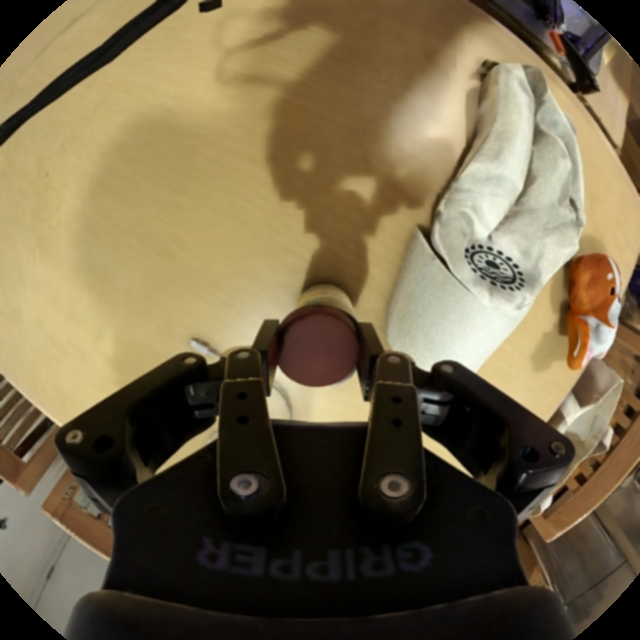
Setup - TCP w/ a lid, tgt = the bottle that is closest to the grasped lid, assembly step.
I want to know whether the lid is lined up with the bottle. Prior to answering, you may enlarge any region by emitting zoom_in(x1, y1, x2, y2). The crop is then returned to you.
zoom_in(230, 230, 420, 420)
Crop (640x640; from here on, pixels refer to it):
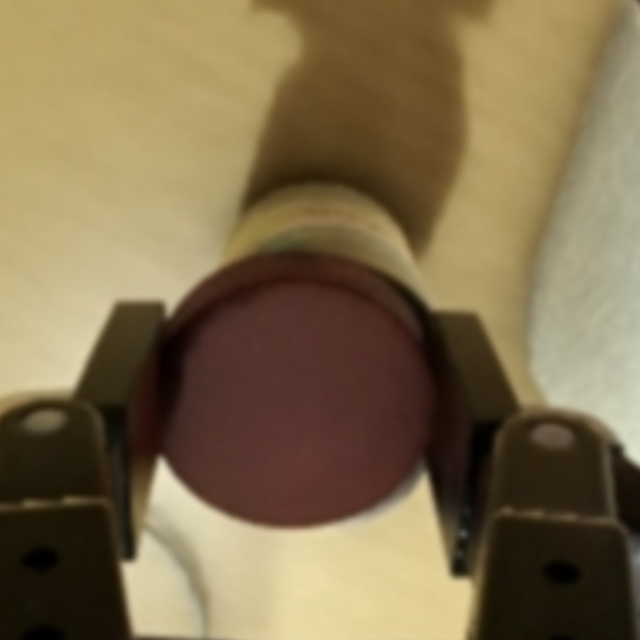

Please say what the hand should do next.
Swing the lid's back end 4° toward the viewer, pivoting on its leading end. Shift the lid 6 mm to the right and 16 mm away from the viewer. Then guide it straight on.
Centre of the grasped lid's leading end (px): [291, 378]
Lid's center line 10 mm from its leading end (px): [292, 413]
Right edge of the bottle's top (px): [438, 433]
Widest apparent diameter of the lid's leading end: 274 px
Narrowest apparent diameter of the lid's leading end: 240 px
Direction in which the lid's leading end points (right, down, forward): [-0.02, -0.41, 0.91]
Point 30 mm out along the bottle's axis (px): [342, 544]
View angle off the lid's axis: 29°
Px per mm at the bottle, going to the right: 6.1
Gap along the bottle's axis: 10 mm
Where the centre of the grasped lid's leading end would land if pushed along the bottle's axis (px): [291, 353]
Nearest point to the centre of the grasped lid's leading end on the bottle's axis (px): [334, 470]
